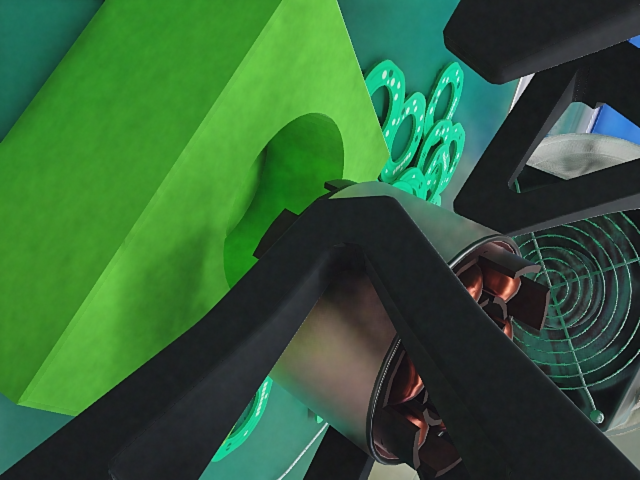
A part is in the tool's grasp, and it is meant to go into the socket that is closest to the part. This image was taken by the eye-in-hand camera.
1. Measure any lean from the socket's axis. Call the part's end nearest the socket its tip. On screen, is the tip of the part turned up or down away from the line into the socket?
up

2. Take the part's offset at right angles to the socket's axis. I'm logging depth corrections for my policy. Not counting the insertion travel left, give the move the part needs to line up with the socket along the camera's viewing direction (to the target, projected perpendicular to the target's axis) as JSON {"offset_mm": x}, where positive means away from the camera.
{"offset_mm": 10.7}

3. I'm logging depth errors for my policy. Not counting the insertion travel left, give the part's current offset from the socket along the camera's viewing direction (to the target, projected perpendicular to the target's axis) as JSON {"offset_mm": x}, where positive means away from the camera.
{"offset_mm": -10.7}

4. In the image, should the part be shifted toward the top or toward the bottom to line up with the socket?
Toward the top

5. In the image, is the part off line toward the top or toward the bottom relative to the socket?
Toward the bottom

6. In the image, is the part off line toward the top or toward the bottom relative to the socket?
Toward the bottom

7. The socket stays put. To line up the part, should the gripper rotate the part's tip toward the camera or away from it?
Rotate the tip 11° toward the camera.

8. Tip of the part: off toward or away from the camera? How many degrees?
Away, 11°

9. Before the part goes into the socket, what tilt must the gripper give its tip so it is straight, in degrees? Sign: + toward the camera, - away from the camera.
+11°
